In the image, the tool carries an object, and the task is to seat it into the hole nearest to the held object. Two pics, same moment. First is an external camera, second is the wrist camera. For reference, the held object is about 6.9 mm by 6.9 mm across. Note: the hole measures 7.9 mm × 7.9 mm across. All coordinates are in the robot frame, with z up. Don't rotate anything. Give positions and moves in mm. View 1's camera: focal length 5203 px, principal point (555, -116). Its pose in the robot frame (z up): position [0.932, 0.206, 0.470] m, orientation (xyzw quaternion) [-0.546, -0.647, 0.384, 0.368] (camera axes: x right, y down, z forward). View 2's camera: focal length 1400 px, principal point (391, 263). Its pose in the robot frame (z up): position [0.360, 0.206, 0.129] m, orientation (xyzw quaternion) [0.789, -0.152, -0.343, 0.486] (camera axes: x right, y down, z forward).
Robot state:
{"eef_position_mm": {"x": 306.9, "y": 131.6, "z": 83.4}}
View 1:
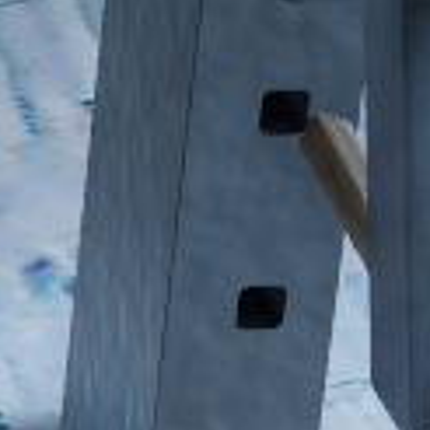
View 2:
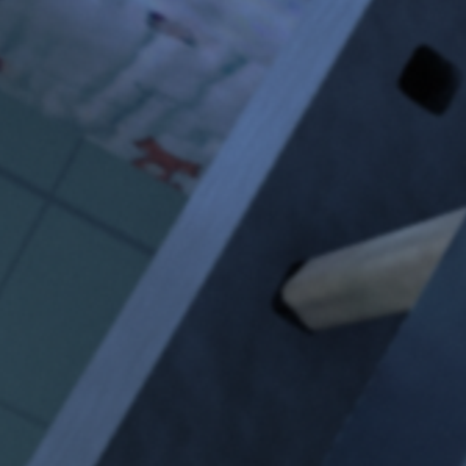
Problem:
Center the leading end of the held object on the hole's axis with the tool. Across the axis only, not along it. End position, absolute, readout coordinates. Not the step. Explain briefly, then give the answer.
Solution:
Now at {"x": 306.9, "y": 131.6, "z": 83.4}
Move by {"x": 1.2, "y": -2.4, "z": -2.4}
x: 306.9 + 1.2 = 308.1
y: 131.6 - 2.4 = 129.2
z: 83.4 - 2.4 = 81.0
Answer: {"x": 308.1, "y": 129.2, "z": 81.0}
